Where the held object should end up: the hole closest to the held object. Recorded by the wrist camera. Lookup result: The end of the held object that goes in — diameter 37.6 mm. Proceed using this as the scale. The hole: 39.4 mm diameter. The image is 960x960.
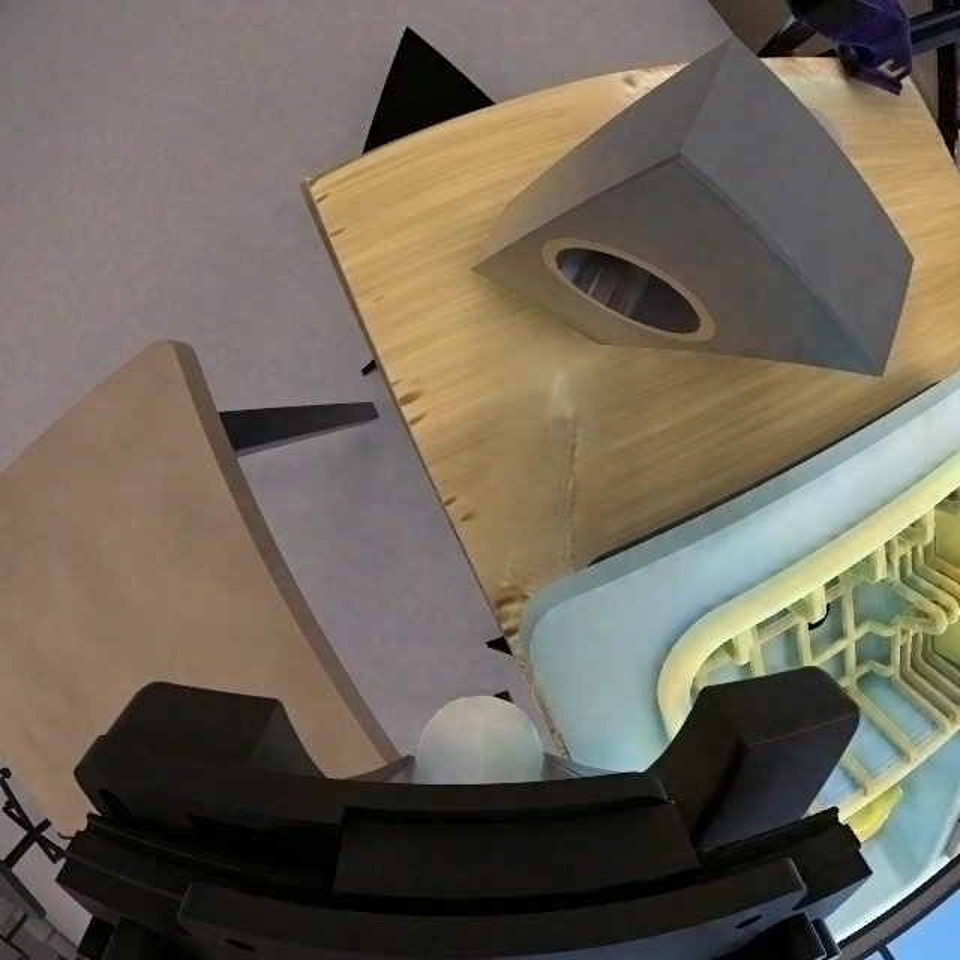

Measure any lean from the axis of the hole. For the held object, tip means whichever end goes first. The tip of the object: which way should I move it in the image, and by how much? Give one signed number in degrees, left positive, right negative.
-21°
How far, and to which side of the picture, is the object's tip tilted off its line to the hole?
21° to the left
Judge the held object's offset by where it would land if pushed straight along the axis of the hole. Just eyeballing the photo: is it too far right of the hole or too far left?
It's too far right.
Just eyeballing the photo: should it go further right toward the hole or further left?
It should go further left.
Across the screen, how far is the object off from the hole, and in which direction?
19.5 mm to the right
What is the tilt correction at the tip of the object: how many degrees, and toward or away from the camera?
13° away from the camera
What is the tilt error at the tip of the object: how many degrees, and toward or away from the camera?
13° toward the camera
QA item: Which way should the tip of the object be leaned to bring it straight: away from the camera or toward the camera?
The tip should be leaned 13° away from the camera.
